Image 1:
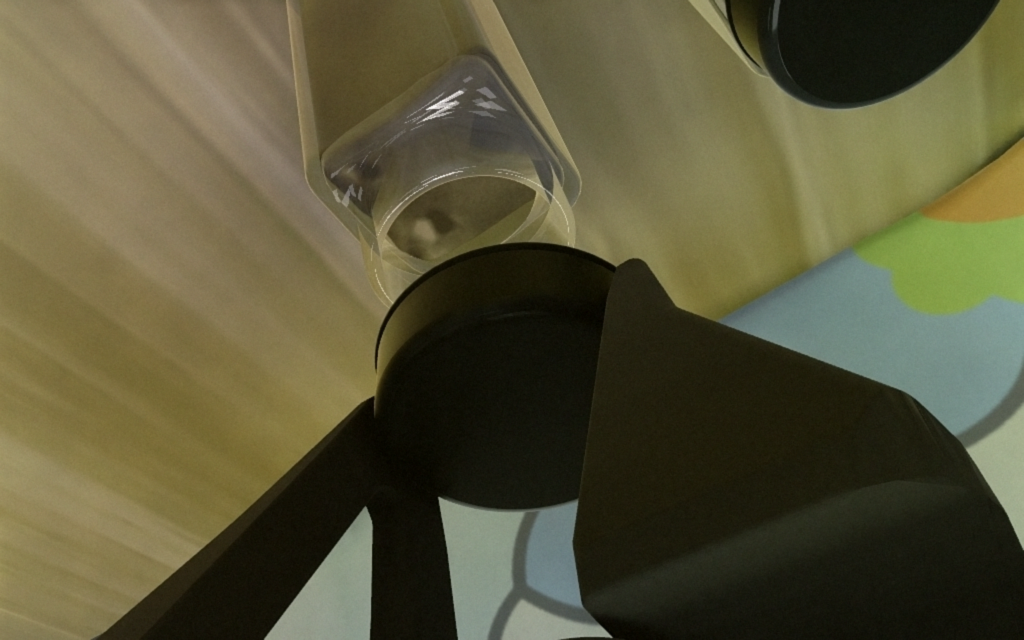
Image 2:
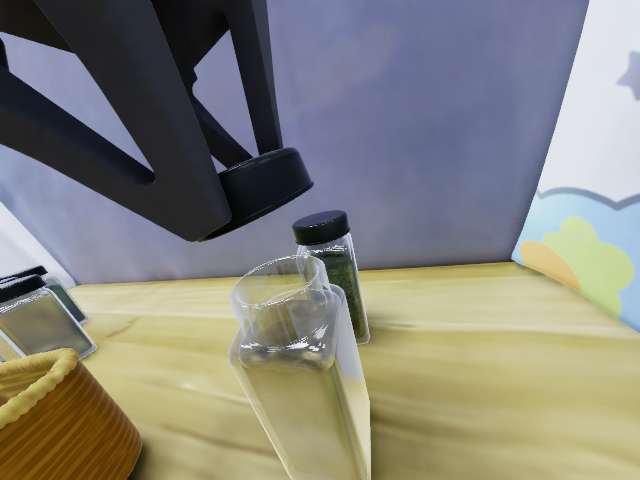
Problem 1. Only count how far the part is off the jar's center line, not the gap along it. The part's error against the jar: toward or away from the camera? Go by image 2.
Away
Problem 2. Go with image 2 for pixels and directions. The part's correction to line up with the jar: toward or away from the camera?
Toward
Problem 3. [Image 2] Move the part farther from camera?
No
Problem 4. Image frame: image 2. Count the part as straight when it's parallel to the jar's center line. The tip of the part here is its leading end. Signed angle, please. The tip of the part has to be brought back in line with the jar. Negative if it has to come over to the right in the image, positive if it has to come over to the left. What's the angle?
11°
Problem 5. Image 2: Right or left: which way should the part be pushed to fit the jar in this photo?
It should be pushed to the left.
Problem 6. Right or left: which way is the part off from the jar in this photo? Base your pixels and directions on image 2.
It's off to the right.
